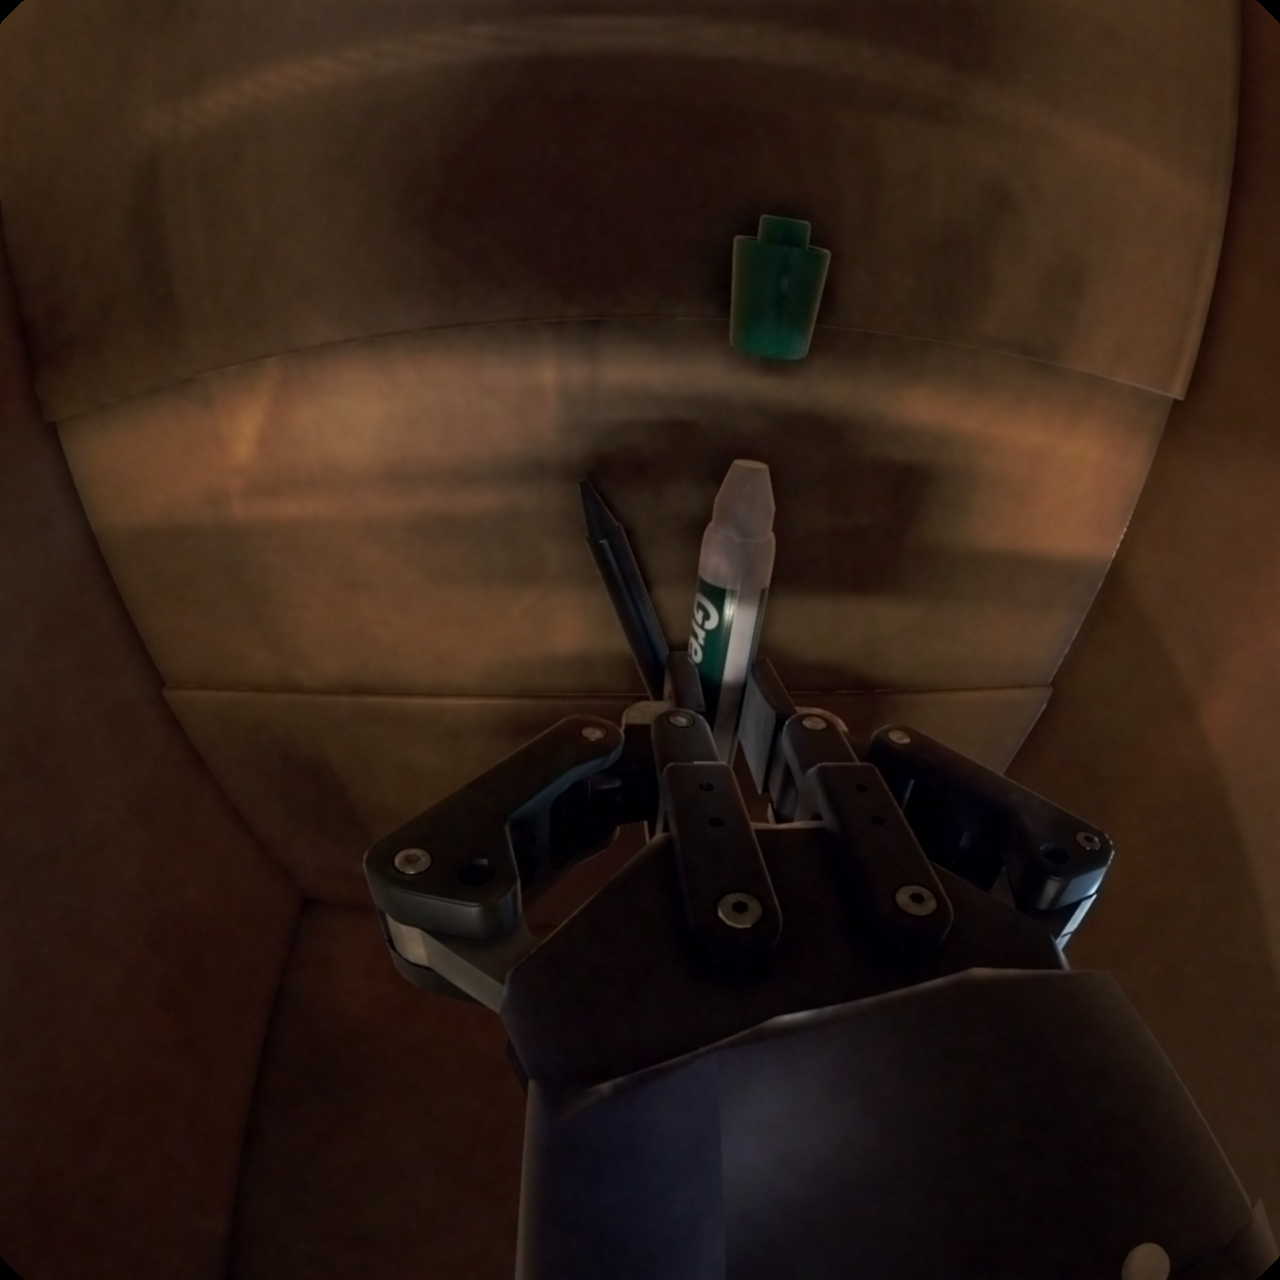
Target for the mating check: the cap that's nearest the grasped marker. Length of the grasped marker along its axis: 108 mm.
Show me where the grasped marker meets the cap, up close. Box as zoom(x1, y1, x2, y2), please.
zoom(550, 270, 950, 670)
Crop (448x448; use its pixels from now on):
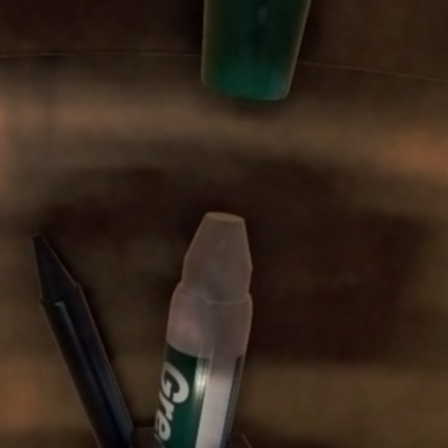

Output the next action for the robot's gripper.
Swing the grasped marker's rear end 13° further from the camera, pivoting on its leading end. Shift the grasped marker 2.7 mm nearer to the camera. Then guide it straight in.
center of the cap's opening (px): [244, 87]
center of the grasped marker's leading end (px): [224, 217]
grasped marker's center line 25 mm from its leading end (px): [208, 327]
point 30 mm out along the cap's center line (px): [222, 227]
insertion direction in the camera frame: [0.06, -0.75, -0.66]
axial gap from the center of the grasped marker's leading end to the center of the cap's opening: 28.7 mm
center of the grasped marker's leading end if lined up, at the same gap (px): [223, 222]
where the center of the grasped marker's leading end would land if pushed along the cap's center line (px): [245, 84]
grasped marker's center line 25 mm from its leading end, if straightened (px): [207, 316]
